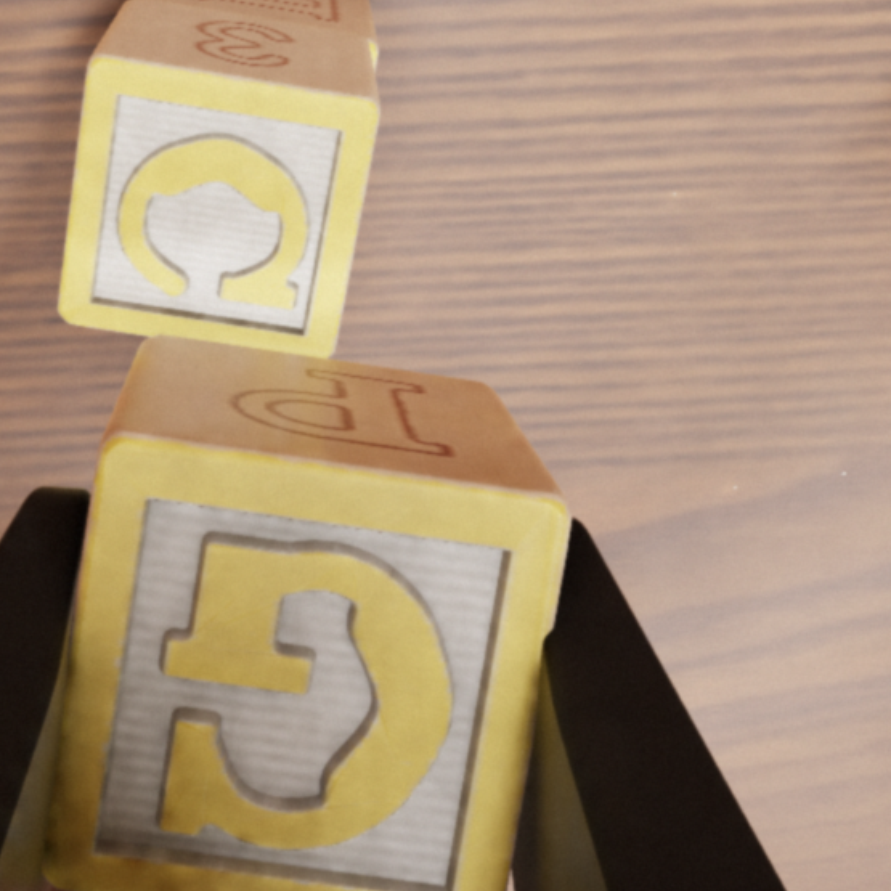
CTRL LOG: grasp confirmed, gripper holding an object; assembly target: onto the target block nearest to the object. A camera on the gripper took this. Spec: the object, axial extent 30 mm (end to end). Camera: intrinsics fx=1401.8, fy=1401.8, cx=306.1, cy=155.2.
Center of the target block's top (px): (214, 215)
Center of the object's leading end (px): (293, 530)
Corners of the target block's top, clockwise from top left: (85, 50), (385, 99), (334, 368), (52, 325)
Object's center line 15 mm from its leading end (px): (297, 601)
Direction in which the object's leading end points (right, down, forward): [-0.03, -0.08, 1.00]
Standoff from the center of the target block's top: 33.5 mm
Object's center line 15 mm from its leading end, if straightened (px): (291, 644)
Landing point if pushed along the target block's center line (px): (296, 353)
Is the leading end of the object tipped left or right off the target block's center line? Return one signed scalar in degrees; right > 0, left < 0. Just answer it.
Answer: -0.5
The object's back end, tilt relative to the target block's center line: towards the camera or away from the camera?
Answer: Towards
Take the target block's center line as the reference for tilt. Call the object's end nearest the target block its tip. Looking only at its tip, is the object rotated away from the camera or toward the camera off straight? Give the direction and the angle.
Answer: Away from the camera, 13.3°
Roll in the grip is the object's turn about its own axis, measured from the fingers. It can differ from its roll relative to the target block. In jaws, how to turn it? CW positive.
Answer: -5.3°
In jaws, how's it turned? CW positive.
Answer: +5.3°
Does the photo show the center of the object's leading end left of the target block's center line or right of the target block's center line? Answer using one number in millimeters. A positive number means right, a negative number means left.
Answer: 9.9
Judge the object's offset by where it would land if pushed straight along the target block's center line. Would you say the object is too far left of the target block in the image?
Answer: No
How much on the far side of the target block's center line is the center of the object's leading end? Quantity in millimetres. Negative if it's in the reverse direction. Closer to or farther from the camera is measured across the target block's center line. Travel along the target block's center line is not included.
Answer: 14.8
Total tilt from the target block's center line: 13.3°
